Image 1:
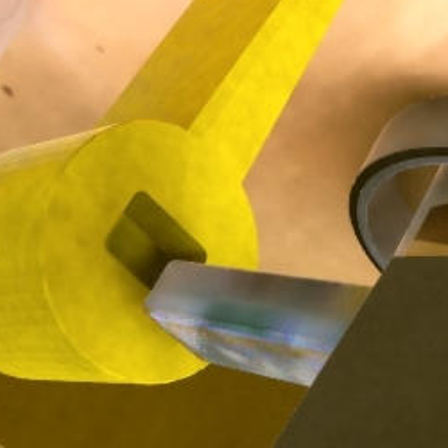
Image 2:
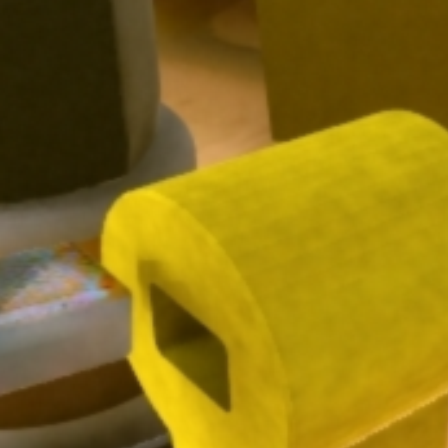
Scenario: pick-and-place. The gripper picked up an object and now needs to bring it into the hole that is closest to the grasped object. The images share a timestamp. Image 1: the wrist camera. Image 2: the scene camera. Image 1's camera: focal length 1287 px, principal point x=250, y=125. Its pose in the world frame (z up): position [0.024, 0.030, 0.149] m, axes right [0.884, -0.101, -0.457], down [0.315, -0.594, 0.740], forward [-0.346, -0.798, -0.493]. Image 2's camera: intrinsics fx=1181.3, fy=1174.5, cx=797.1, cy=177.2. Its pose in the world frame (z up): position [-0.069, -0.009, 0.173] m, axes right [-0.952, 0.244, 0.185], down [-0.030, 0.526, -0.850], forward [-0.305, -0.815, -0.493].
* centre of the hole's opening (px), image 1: x=157, y=249
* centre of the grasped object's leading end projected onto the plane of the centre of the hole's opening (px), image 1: x=163, y=310
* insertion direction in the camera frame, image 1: [-0.62, 0.13, 0.77]
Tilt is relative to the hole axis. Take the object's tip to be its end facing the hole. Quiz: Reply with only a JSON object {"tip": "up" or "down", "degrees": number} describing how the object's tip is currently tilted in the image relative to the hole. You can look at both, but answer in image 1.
{"tip": "up", "degrees": 7.0}
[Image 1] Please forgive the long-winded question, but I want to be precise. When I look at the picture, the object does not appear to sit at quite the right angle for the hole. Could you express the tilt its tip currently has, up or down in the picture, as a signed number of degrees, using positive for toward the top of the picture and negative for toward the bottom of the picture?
+7.0°
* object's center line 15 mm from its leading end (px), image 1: x=250, y=322
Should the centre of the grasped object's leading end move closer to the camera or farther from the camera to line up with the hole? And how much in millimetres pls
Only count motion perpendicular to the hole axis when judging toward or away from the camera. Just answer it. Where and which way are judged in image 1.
0.4 mm closer
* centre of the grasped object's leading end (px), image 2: x=106, y=296
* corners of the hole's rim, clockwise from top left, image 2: x=148, y=277, x=227, y=344, x=231, y=417, x=155, y=349
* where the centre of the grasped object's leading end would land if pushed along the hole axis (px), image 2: x=156, y=278
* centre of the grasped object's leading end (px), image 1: x=185, y=310
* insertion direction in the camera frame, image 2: [0.58, -0.31, 0.75]
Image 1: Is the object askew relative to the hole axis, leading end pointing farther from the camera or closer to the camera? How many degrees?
1.9° farther
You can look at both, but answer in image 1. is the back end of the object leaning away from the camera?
no
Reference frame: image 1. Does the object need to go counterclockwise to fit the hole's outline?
No
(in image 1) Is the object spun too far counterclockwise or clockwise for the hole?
Counterclockwise
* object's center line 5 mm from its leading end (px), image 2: x=56, y=309
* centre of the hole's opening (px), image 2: x=189, y=347
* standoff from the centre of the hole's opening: 5.4 mm
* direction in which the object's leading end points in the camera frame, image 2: [0.60, -0.19, 0.78]
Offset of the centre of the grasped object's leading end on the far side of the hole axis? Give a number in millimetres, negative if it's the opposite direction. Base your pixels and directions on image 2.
0.4
